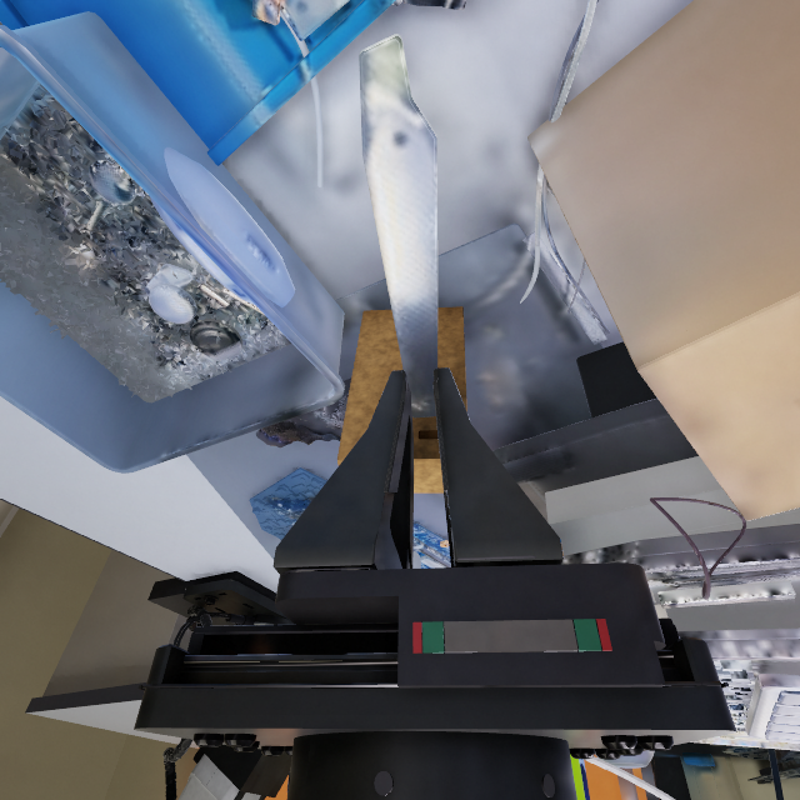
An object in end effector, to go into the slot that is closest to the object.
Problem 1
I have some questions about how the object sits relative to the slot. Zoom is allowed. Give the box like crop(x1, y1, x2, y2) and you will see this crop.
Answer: crop(350, 300, 520, 470)
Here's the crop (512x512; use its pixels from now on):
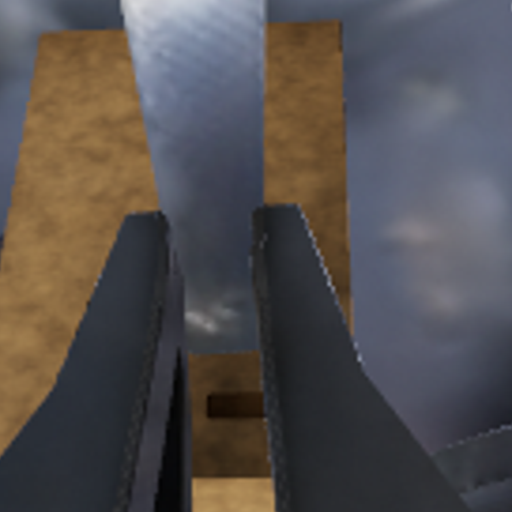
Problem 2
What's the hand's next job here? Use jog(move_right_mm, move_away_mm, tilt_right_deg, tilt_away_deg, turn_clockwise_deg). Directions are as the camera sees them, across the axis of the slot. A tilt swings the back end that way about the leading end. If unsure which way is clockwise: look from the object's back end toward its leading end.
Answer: jog(2.9, 1.8, 0, 5, 4)
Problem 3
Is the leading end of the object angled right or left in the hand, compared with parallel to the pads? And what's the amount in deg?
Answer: Left, 2°
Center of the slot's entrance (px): (254, 405)
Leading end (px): (226, 348)
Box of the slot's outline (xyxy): [205, 392, 304, 419]
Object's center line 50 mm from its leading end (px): (201, 42)
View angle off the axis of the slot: 38°
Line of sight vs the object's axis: 35°
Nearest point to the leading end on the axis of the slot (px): (249, 335)
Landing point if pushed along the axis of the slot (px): (232, 418)
